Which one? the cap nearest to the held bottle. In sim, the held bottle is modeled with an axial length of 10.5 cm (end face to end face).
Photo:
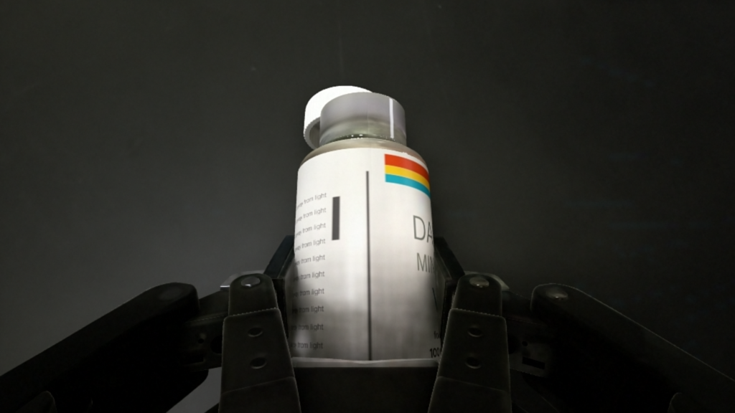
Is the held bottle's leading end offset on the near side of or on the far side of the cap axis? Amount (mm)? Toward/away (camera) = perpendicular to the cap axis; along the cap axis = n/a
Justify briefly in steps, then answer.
Leading end at (362, 117), cap at (346, 138)
Gap along the axis ≈ 4.2 mm
Pushed straight in, it lands at (362, 109)
Its miss has a component of 28.9 px to the near side
Scale that way ≈ 1.36 px/mm
Offset = 28.9 / 1.36 = 21.2 mm
Final answer: 21.2 mm to the near side
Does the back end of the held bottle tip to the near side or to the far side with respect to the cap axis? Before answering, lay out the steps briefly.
If it were straight, the held bottle would be seen about 53° from end-on
It's seen about 58° from end-on
Its back end leans 58 - 53 = 5° to the far side, so its leading end points to the near side
Final answer: Far side
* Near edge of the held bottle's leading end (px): (363, 91)
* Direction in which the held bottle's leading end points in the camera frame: [-0.01, -0.95, 0.31]
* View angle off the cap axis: 56°
